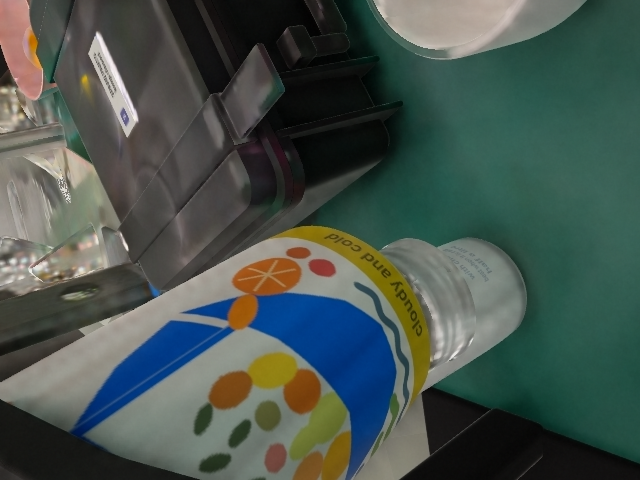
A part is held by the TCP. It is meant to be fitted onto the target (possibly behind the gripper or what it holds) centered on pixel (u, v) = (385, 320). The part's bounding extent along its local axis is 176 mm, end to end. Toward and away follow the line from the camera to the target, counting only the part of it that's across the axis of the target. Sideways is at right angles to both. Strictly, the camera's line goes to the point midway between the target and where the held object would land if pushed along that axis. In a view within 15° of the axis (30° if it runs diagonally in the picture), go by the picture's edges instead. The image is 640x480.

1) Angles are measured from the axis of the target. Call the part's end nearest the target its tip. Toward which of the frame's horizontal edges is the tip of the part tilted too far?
Toward the top edge
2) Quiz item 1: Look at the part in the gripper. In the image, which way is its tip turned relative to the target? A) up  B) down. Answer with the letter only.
A
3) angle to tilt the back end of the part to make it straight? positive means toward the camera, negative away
-12°
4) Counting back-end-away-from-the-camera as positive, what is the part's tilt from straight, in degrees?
-12 degrees
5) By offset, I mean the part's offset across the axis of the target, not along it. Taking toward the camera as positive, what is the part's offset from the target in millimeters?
-8 mm
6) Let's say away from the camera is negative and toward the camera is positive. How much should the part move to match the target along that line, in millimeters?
+8 mm
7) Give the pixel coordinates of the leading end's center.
(340, 318)
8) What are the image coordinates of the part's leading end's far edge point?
(285, 351)
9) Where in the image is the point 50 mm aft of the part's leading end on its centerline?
(232, 409)
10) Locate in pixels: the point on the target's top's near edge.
(424, 300)
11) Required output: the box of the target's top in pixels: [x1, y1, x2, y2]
[342, 258, 435, 379]
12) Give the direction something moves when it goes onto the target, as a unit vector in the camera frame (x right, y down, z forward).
[0.76, -0.30, 0.58]
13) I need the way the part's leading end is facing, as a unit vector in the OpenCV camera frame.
[0.56, -0.35, 0.75]
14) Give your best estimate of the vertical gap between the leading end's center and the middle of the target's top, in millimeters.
9 mm
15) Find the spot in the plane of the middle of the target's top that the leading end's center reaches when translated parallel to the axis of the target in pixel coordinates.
(361, 308)
